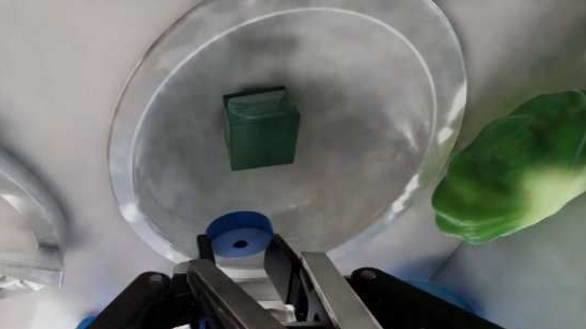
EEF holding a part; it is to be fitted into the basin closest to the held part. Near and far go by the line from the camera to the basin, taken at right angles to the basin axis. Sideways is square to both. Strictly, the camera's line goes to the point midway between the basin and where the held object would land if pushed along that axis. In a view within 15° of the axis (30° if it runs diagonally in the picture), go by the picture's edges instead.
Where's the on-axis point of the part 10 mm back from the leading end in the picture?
(240, 244)

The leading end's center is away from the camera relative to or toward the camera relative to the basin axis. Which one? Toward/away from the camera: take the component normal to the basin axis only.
away

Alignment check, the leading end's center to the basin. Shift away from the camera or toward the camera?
toward

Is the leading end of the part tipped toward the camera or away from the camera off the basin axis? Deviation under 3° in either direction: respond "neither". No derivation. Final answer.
toward

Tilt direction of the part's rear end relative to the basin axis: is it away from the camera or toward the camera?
away

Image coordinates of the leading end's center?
(237, 228)

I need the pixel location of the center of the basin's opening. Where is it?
(273, 182)

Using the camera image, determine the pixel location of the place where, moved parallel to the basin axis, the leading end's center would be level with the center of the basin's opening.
(235, 218)

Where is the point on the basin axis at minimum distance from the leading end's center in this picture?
(277, 192)
